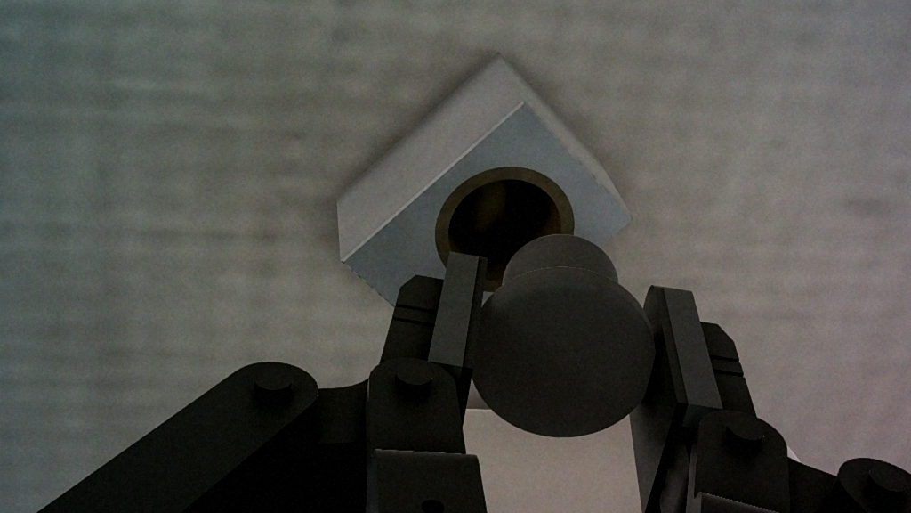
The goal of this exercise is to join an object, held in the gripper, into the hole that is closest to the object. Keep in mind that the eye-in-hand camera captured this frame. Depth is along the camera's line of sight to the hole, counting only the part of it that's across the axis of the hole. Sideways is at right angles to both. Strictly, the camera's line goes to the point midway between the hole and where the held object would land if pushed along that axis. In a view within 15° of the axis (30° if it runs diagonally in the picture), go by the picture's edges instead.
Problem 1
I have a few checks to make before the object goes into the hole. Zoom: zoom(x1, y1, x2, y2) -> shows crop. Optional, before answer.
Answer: zoom(370, 110, 700, 440)
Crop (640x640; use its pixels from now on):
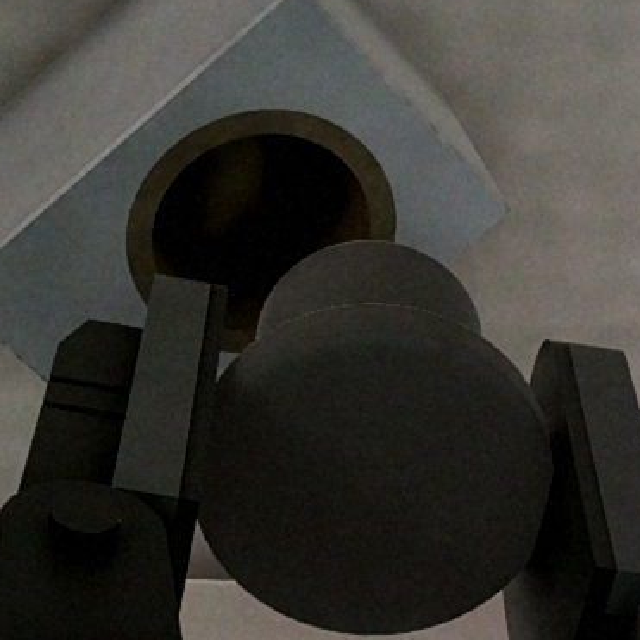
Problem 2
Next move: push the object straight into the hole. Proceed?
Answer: Not yet. Swing the object's rear end 10° right and 5° to the far side, pivoting on its leading end. Move the object 6.3 mm left and 2.8 mm to the near side. Then push it straight in.
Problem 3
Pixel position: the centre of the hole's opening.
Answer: [261, 235]
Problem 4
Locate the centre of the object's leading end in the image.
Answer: [368, 335]
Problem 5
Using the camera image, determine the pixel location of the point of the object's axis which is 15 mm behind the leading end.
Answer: [370, 415]
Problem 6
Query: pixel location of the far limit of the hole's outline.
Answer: [296, 323]
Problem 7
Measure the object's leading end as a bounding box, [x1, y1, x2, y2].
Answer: [257, 234, 480, 431]
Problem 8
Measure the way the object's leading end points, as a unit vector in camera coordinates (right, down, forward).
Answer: [0.08, -0.45, 0.89]
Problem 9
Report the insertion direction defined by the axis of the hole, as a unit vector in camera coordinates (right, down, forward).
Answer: [-0.12, -0.47, 0.87]
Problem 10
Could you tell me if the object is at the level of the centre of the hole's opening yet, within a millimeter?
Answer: No
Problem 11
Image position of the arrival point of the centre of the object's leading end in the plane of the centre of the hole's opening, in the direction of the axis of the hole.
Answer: [327, 235]
